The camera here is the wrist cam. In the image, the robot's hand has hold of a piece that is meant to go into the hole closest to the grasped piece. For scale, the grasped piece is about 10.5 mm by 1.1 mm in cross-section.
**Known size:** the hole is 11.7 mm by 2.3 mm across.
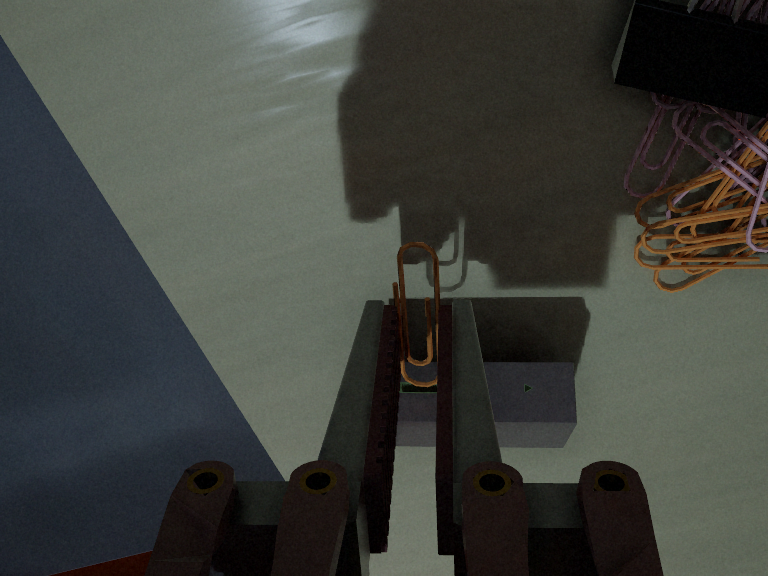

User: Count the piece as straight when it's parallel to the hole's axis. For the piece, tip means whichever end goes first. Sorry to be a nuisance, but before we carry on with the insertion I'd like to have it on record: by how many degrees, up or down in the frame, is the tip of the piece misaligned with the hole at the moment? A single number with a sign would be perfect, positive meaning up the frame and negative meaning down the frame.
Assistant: -24°
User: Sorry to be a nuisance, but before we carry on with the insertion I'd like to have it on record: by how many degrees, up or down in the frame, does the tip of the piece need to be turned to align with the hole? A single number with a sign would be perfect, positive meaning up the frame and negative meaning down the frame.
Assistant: +24°
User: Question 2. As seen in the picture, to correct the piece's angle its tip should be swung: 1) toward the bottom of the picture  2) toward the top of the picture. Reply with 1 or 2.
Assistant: 2
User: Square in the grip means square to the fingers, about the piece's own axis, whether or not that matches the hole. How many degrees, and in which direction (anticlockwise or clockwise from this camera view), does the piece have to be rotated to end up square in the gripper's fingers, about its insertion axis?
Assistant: 7°, anticlockwise
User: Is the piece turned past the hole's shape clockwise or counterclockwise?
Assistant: clockwise
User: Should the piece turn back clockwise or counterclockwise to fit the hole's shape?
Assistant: counterclockwise
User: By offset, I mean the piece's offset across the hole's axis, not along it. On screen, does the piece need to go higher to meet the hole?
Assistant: Yes
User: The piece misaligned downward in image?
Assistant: Yes
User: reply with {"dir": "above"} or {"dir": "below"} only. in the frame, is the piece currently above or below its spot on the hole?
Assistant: {"dir": "below"}
